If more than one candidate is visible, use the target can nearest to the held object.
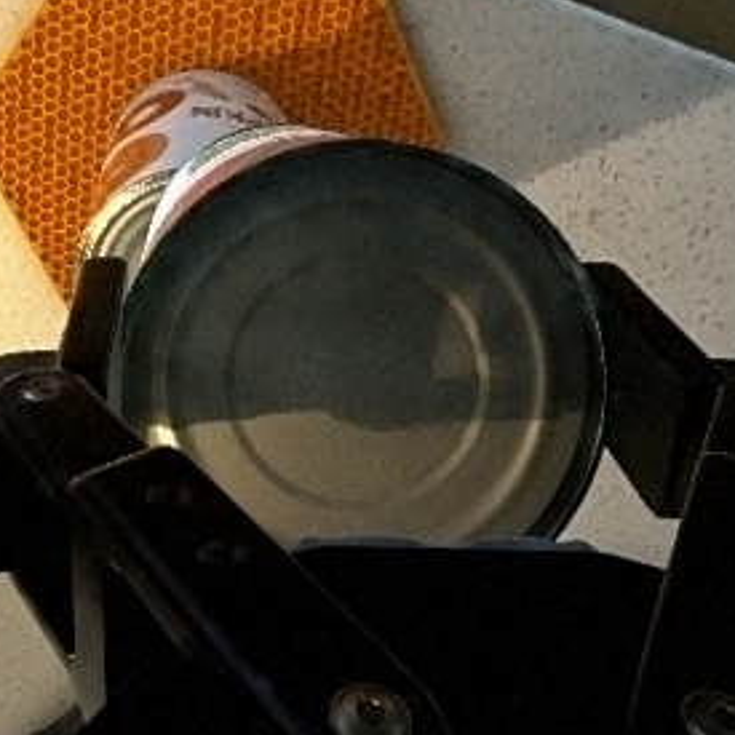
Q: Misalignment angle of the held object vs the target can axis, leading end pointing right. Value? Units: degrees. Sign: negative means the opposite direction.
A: -2.5
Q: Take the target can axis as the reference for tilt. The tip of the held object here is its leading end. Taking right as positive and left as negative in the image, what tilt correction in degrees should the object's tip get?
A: 2.5°
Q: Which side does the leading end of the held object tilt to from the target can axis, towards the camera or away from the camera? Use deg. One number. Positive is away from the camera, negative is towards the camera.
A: 15.9
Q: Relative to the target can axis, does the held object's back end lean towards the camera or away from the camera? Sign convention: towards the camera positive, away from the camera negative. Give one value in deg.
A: 15.9
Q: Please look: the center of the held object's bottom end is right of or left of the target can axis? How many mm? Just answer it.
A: 23.1 mm right
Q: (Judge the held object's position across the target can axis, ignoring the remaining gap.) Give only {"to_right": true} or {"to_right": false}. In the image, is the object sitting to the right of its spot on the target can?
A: {"to_right": true}
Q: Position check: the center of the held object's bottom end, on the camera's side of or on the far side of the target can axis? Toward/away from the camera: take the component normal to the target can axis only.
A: camera's side
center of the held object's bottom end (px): x=283, y=263
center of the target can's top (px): x=201, y=290
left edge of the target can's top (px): x=72, y=299
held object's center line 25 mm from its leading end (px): x=294, y=281
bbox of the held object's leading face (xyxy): [142, 122, 425, 402]
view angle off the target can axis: 27.3 deg
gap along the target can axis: 12.9 mm
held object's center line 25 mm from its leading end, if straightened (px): x=291, y=308
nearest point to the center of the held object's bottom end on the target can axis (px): x=201, y=312
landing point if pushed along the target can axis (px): x=280, y=243
